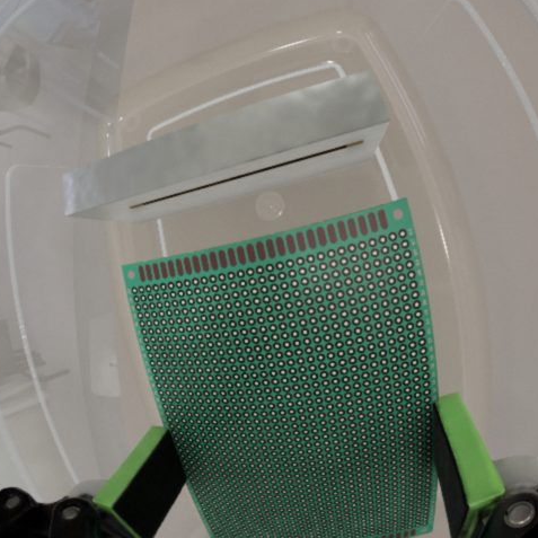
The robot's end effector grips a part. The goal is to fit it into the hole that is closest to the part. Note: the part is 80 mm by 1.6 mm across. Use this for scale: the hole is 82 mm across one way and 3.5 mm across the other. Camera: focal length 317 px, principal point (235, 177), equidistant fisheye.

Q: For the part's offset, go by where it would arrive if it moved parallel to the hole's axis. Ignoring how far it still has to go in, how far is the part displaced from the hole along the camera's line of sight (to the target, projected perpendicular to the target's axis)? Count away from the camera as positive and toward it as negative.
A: -32 mm
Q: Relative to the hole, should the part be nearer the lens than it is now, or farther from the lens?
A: Farther
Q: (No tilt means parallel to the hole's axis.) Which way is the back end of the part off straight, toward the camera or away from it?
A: Away from the camera, by 1.6°.
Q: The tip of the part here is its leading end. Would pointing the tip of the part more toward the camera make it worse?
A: Yes
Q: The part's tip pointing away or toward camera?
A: toward
